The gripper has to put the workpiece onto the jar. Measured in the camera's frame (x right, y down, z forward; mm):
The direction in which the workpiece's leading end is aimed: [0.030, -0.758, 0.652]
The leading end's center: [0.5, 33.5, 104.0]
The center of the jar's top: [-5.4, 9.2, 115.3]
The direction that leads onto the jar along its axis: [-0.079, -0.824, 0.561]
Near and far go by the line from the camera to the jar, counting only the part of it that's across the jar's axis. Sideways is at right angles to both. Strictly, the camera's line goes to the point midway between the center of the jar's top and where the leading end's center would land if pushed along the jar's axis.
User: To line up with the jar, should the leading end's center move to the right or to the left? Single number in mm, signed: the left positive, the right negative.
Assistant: 3.7
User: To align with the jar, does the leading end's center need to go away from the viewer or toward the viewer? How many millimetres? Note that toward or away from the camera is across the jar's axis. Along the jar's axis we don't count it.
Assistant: 4.4 mm toward
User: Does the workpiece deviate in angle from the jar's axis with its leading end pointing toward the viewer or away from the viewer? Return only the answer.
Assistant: Away
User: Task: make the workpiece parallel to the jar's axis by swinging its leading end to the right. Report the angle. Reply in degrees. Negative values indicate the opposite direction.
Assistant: -6
